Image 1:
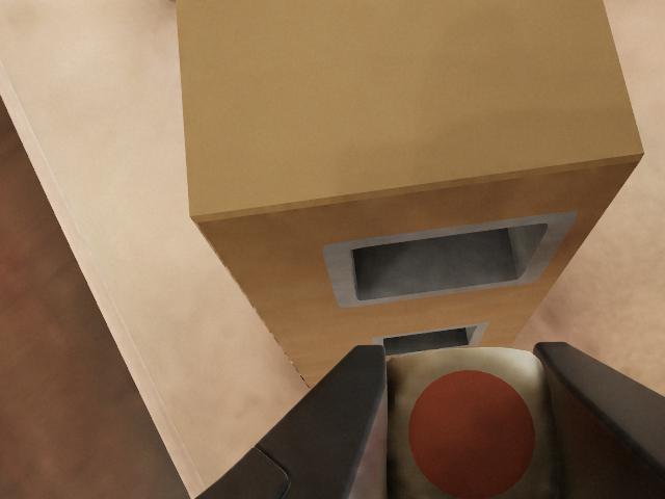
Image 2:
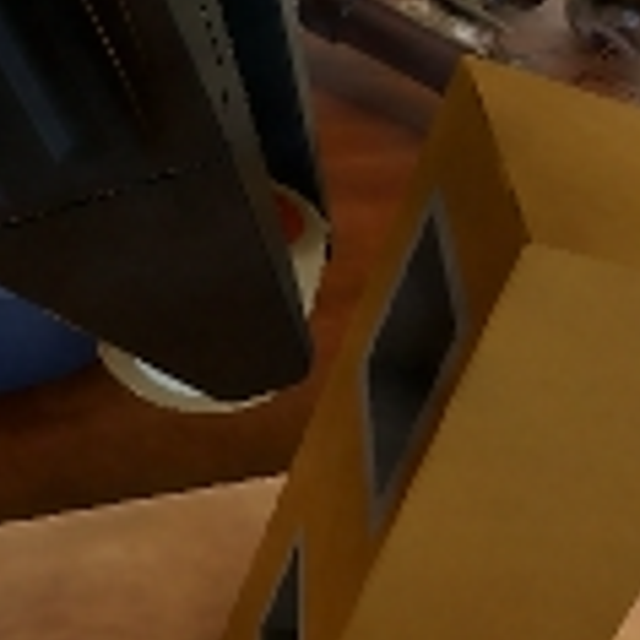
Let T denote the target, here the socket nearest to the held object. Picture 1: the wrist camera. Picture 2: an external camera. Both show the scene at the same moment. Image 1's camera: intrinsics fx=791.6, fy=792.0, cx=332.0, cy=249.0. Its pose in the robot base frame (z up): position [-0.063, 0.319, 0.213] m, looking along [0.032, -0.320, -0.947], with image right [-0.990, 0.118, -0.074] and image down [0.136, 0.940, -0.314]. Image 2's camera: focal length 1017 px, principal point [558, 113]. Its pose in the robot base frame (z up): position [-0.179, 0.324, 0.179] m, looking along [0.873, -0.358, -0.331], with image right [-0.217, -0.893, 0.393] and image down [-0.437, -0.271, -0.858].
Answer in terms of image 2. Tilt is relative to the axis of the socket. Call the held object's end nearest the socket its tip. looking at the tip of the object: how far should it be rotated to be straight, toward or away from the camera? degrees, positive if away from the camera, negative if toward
+5°
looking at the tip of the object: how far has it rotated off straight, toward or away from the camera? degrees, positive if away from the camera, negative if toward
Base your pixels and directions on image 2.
-5°
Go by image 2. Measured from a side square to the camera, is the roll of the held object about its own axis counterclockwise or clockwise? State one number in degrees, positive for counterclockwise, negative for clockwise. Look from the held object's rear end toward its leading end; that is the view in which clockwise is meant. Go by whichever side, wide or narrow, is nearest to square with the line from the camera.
-35
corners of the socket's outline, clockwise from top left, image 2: [432, 208], [457, 330], [377, 505], [366, 362]
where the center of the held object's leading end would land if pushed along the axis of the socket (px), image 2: [413, 329]
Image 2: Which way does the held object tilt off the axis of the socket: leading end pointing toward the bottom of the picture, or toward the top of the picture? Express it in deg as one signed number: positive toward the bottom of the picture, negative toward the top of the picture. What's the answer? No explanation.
+2
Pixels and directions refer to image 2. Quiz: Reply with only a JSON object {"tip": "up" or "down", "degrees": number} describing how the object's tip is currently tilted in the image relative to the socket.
{"tip": "down", "degrees": 2}
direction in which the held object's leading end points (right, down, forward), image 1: [-0.03, -0.96, 0.29]
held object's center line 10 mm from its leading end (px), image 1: [463, 434]
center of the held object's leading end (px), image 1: [457, 358]
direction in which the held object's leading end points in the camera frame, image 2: [0.92, 0.29, 0.27]
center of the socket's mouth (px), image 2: [406, 348]
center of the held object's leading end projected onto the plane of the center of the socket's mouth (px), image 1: [440, 260]
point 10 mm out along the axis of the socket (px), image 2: [330, 333]
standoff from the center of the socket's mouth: 14.1 mm
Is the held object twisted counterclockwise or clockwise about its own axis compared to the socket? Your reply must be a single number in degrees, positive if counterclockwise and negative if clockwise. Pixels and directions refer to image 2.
0
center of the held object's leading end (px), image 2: [304, 307]
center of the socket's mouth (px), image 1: [443, 266]
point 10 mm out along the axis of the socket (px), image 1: [454, 333]
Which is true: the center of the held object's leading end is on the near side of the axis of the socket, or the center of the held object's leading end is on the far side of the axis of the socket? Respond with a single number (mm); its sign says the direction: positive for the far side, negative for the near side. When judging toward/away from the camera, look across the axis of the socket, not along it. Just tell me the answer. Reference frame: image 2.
-1.2
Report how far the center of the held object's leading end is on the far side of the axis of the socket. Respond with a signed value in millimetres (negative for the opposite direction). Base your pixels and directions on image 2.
-1.2
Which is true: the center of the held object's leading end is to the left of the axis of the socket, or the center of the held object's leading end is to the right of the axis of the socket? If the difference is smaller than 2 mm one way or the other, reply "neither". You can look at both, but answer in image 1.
neither
